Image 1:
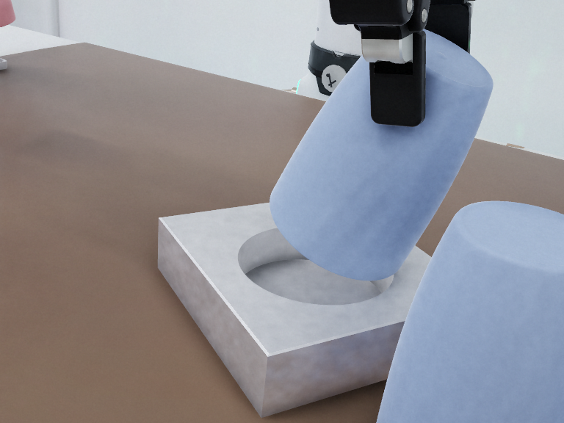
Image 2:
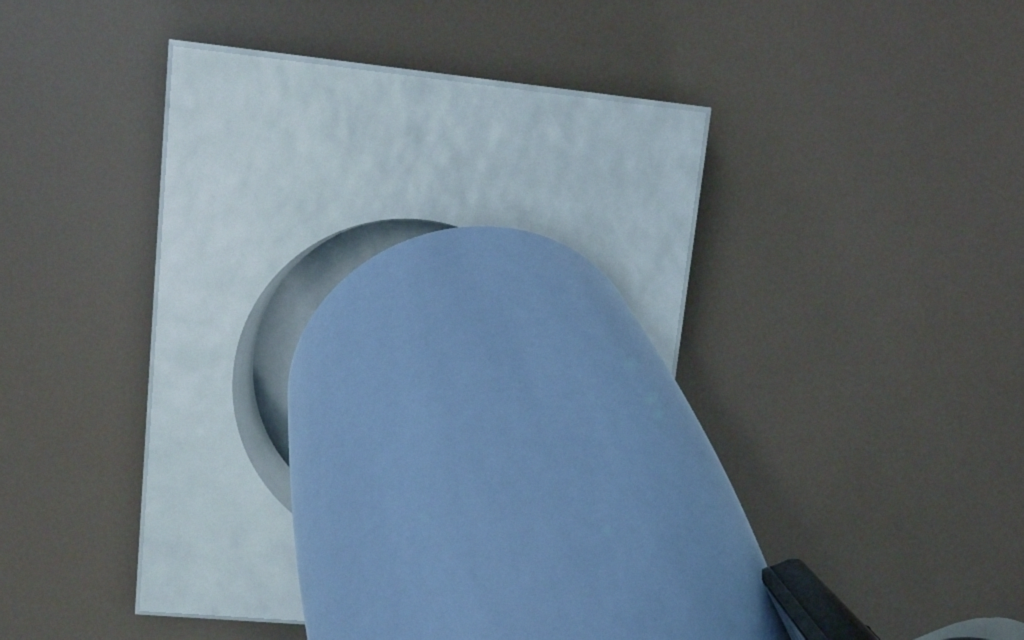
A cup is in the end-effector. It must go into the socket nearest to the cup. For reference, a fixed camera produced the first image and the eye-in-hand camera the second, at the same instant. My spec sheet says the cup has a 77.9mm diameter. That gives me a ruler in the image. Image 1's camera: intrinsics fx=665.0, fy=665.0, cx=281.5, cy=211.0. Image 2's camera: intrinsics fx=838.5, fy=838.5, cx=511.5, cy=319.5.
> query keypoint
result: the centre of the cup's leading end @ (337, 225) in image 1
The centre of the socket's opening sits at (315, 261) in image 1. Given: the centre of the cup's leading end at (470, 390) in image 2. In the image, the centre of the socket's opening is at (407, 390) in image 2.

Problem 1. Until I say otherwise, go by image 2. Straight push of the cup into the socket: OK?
Not yet. Swing the cup's back end 7° to the left and 20° toward the top of the picture, pivoting on its leading end. Shift the cup 14.5 mm to the left and 3.1 mm toward the bottom of the picture. Then push it straight in.
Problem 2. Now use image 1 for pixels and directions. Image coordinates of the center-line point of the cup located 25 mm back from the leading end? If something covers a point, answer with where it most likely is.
(359, 190)
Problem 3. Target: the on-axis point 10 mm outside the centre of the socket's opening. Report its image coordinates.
(318, 244)
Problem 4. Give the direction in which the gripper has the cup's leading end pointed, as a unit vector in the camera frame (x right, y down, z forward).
[-0.39, 0.73, 0.57]
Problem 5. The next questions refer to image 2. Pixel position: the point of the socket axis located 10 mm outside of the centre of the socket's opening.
(405, 399)
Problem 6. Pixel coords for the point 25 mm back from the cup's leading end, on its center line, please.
(492, 458)
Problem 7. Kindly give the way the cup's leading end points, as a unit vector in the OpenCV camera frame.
[-0.21, -0.45, 0.87]
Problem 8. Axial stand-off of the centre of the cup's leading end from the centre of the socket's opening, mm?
16.3 mm
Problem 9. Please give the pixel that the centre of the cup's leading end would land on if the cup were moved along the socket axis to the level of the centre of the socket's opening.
(468, 376)
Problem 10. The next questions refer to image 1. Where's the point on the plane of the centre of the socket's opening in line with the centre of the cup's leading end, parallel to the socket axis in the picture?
(333, 253)
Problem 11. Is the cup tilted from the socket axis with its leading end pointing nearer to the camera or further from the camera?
further
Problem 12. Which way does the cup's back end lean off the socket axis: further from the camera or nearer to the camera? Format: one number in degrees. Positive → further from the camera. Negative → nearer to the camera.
-10
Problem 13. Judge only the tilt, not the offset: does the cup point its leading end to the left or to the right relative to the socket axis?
left
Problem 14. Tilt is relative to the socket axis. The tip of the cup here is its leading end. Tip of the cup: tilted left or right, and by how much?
Left by 19°
